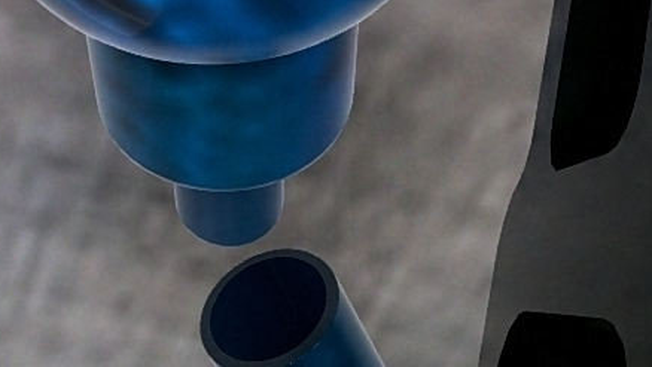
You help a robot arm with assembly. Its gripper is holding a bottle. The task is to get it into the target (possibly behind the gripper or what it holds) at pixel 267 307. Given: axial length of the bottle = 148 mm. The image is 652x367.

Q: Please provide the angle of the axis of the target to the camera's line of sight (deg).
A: 45°
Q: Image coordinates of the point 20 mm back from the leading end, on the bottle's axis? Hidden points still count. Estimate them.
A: [224, 91]
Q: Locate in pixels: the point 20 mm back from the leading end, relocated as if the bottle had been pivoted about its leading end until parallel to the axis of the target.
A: [156, 77]
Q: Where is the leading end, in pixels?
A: [229, 203]
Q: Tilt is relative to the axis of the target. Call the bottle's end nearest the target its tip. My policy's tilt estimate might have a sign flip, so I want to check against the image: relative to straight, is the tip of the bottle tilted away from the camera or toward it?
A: The tip is tilted away from the camera.
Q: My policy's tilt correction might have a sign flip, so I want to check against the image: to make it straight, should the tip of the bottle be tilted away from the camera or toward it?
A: The tip should be tilted toward the camera.
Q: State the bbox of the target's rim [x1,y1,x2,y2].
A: [210, 256, 326, 361]
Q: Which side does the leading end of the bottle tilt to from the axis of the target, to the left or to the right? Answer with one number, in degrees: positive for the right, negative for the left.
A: -15
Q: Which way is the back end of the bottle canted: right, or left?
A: It's canted right.
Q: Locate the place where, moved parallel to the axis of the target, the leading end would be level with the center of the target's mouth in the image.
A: [279, 290]
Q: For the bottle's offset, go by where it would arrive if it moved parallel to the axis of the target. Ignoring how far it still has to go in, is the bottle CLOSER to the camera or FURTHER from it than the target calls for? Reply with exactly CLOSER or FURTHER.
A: FURTHER
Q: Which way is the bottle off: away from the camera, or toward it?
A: away
